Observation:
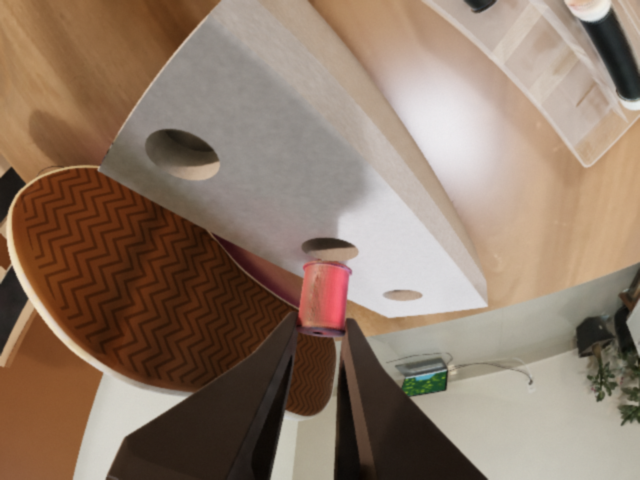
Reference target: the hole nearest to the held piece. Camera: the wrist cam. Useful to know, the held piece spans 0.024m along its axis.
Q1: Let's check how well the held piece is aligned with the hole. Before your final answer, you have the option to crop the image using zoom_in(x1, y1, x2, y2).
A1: zoom_in(260, 220, 410, 370)
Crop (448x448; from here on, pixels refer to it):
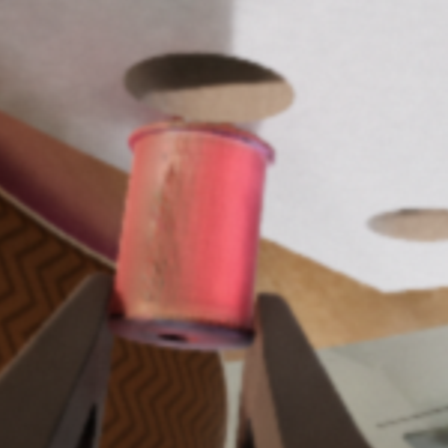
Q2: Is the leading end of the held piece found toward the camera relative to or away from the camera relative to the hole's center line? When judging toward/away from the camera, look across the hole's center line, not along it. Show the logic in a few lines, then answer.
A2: Leading end at (202, 144), hole at (208, 90)
Gap along the axis ≈ 3.9 mm
Pushed straight in, it lands at (205, 115)
Its miss has a component of 24.8 px away from the camera
Scale that way ≈ 3.28 px/mm
Offset = 24.8 / 3.28 = 7.6 mm
Answer: Away
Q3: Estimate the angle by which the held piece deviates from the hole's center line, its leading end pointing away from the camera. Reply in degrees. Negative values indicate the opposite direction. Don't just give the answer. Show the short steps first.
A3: If it were straight, the held piece would be seen about 69° from end-on
It's seen about 70° from end-on
Its rear end leans 70 - 69 = 1° away from the camera, so its leading end points toward the camera
Answer: -1
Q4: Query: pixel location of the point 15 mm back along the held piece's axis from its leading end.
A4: (188, 263)
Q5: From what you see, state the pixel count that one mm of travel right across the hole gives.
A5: 8.6
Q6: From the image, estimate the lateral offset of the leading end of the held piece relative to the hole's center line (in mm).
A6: 7.5
